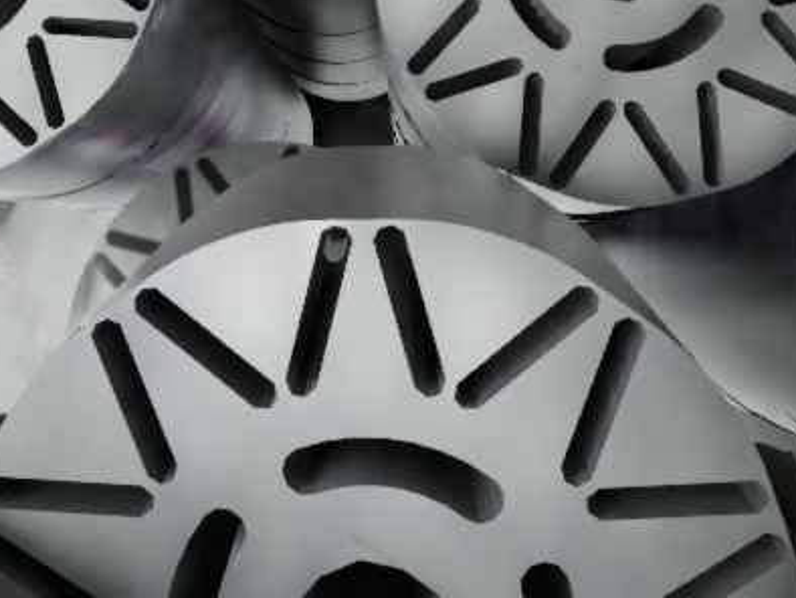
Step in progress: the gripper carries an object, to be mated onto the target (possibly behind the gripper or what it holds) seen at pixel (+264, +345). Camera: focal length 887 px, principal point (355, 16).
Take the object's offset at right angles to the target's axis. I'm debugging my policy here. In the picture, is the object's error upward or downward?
Downward
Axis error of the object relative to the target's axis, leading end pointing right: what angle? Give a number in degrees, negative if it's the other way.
-0.5
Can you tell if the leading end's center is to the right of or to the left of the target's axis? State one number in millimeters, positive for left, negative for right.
-22
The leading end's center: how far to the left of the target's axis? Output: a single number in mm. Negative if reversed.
-22
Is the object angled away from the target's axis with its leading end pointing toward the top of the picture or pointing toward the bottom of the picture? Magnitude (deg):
Up, 14.4 degrees
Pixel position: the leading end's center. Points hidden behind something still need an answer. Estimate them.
(379, 424)
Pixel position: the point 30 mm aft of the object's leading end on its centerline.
(373, 567)
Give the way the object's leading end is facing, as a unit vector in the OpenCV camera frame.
[0.05, -0.01, 1.00]
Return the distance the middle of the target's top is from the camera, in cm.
17.4 cm
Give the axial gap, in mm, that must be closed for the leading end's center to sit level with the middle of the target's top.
Hard to tell from nearly end-on: about 31 to 49 mm. A look from the side would settle it.
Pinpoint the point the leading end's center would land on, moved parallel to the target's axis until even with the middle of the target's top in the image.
(387, 373)
